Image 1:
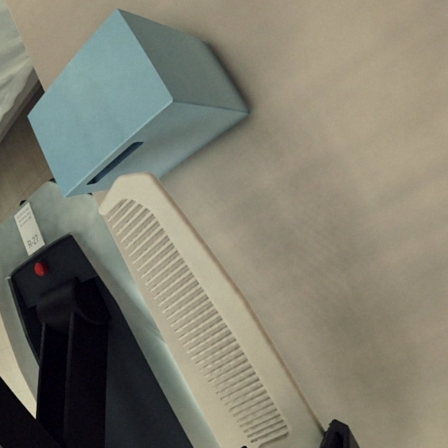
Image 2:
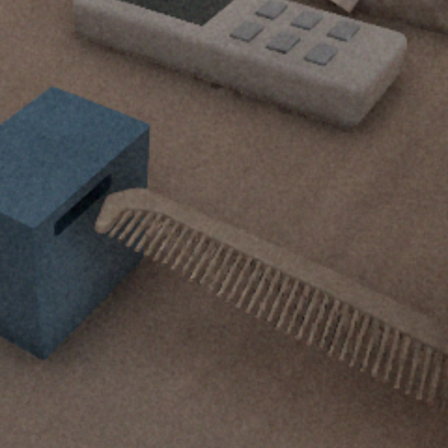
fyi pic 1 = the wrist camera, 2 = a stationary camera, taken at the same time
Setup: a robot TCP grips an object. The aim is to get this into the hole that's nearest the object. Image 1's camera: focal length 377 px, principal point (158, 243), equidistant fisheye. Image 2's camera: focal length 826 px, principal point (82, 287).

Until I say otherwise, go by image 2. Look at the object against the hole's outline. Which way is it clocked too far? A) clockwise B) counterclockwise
A
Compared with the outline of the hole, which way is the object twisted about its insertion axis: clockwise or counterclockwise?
It's twisted clockwise.
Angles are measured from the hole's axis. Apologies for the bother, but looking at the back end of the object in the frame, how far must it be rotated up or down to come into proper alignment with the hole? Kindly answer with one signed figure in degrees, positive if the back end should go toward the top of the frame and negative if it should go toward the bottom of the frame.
+2.8°
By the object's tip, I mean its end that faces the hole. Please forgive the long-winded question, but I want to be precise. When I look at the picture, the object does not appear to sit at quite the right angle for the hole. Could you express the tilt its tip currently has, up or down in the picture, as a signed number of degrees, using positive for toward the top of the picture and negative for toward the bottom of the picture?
+2.8°
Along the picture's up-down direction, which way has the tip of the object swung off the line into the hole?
Upward
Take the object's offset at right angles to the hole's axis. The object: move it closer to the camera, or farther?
Farther
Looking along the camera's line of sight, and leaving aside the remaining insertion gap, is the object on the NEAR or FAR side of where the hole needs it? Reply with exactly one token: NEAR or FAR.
NEAR
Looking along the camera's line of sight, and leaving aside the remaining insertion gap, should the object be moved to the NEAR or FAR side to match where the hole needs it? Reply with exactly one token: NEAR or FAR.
FAR
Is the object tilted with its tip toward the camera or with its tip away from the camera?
It's tilted 5.4° with its tip toward the camera.
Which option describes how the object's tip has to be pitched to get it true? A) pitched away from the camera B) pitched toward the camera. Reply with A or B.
A
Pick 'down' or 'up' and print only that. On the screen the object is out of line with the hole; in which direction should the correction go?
down
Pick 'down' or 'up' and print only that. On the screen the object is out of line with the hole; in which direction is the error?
up
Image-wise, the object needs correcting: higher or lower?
Lower
